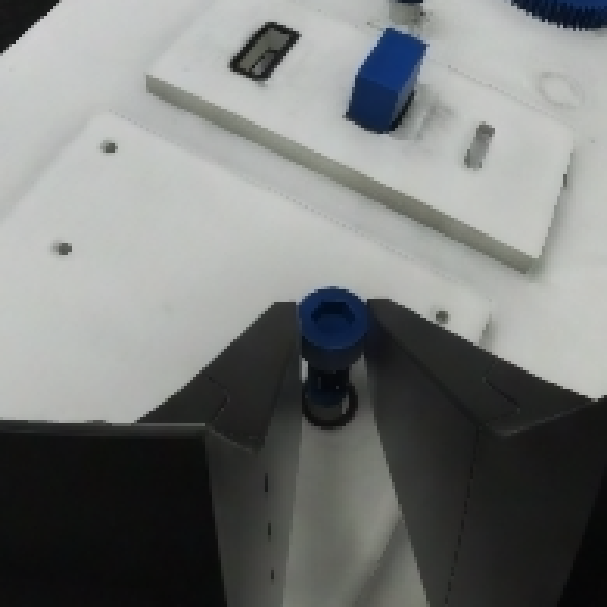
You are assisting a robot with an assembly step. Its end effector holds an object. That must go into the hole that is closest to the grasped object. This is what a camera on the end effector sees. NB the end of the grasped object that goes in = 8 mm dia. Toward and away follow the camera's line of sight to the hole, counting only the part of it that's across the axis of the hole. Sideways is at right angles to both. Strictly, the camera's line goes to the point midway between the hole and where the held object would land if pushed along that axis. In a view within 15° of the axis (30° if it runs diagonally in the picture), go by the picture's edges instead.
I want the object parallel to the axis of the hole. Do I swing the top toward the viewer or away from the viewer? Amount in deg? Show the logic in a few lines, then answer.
Lower end at [327, 390]
20 mm back along its center line: [331, 340]
If it were straight, that would be at [342, 359]
The difference has a component of 12.8 px away from the viewer
At about 5.29 px/mm, that's 12.8 / 5.29 = 2.4 mm
Its top leans asin(2.4 / 20) = 7° that way, so its lower end points toward the viewer
Answer: toward, 7°
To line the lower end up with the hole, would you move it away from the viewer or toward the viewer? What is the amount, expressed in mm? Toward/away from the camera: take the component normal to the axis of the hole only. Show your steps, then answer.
Lower end at [327, 390], hole at [327, 399]
Gap along the axis ≈ 1.4 mm
Pushed straight in, it lands at [326, 392]
Its miss has a component of 5.9 px away from the viewer
Scale that way ≈ 4.63 px/mm
Offset = 5.9 / 4.63 = 1.3 mm
Answer: toward, 1.3 mm
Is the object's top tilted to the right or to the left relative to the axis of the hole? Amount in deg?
left, 9°
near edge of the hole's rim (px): [318, 418]
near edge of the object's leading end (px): [318, 406]
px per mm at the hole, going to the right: 4.9
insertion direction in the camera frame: [-0.06, 0.54, 0.84]
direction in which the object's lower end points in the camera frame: [0.03, 0.68, 0.73]
